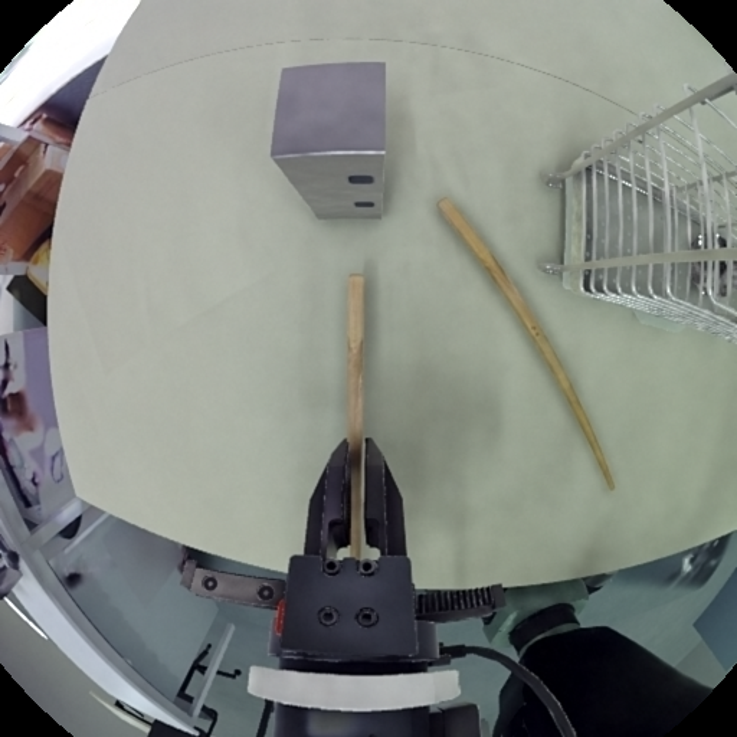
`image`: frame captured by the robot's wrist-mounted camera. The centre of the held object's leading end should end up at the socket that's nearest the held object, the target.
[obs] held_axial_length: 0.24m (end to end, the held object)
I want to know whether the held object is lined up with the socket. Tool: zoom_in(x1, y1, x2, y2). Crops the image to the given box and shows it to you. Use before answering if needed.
zoom_in(270, 160, 430, 320)
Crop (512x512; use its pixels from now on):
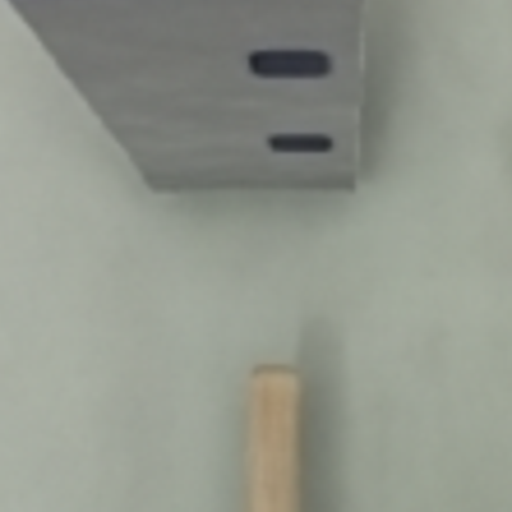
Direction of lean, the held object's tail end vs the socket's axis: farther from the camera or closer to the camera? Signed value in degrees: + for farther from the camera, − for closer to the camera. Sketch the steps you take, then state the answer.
If it were straight, the held object would be seen about 85° from end-on
It's seen about 84° from end-on
Its tail end leans 85 - 84 = 1° closer to the camera, so its leading end points farther from the camera
Answer: -1
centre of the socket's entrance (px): [300, 143]
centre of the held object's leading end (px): [274, 367]
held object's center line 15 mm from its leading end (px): [273, 470]
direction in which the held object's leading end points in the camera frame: [0.01, -0.98, -0.19]
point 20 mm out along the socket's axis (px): [297, 275]
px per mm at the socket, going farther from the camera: 1.9
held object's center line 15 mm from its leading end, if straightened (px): [272, 470]
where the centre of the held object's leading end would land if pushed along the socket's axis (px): [280, 146]
